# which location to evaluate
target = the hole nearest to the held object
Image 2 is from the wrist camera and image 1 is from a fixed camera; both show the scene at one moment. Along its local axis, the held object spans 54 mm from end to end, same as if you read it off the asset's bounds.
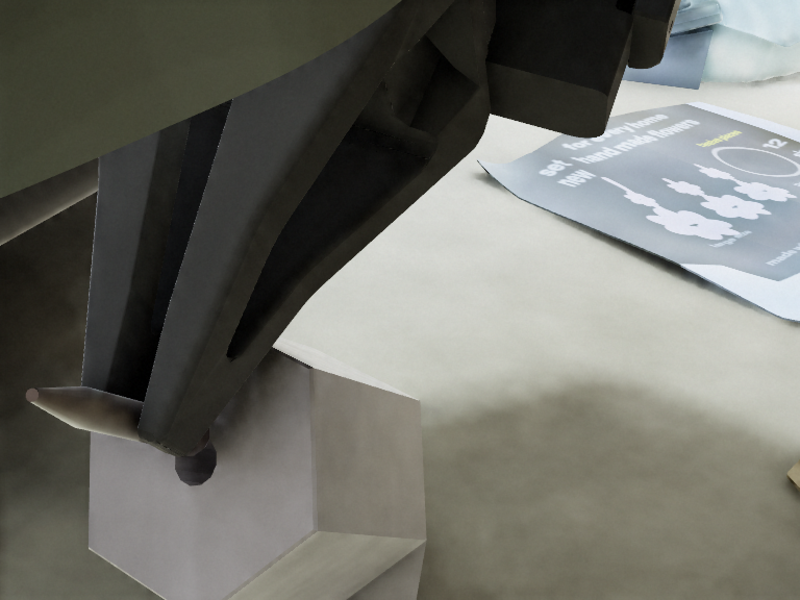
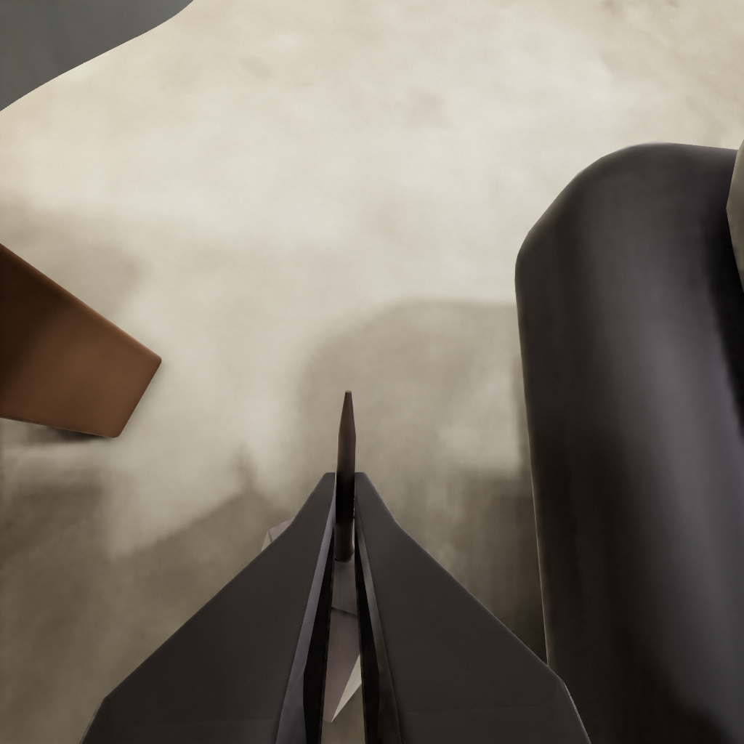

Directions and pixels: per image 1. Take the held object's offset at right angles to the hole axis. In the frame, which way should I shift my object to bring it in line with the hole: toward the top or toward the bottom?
bottom
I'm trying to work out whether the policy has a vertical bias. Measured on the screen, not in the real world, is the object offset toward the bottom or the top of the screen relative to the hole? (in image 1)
Top
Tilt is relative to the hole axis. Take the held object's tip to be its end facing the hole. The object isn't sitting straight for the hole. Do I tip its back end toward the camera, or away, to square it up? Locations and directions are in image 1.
Away
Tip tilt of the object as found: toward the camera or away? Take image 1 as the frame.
As found, the tip is tilted 16.0° away from the camera.
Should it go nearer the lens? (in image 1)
No
